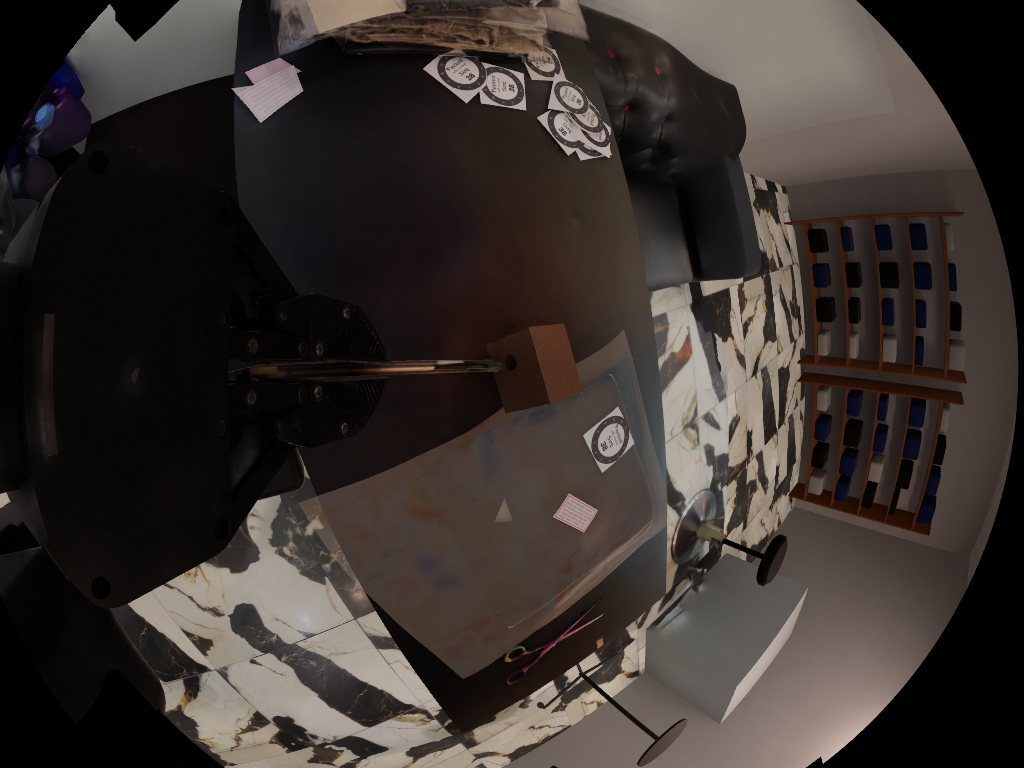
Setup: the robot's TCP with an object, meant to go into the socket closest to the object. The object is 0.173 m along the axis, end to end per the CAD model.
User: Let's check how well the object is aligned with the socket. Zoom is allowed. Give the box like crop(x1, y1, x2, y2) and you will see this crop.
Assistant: crop(460, 310, 560, 410)
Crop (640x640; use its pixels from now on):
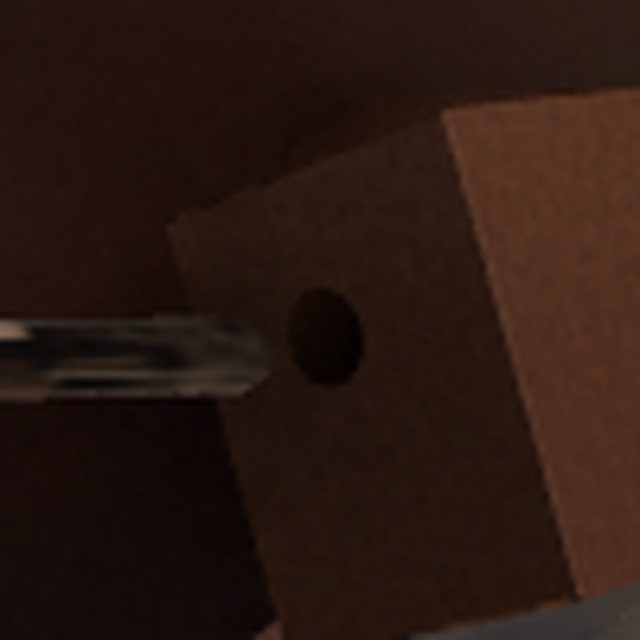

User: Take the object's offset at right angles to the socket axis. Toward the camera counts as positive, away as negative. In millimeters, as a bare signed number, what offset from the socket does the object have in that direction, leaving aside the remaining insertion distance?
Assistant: -2.6

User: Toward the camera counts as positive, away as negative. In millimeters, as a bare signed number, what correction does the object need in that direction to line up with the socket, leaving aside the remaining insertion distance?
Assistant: 2.6

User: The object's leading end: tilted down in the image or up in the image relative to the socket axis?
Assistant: Down

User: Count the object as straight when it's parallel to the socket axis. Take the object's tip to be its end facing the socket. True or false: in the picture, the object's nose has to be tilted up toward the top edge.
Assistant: True

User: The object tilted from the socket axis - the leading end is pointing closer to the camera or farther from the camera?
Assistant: Closer

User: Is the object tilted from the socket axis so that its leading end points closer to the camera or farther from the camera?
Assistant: Closer
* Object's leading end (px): (256, 354)
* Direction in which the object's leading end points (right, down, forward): [0.76, -0.05, 0.65]
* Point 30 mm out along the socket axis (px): (128, 380)
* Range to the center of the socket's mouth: 26.5 cm
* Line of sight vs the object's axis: 51°
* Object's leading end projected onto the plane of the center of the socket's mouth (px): (307, 343)
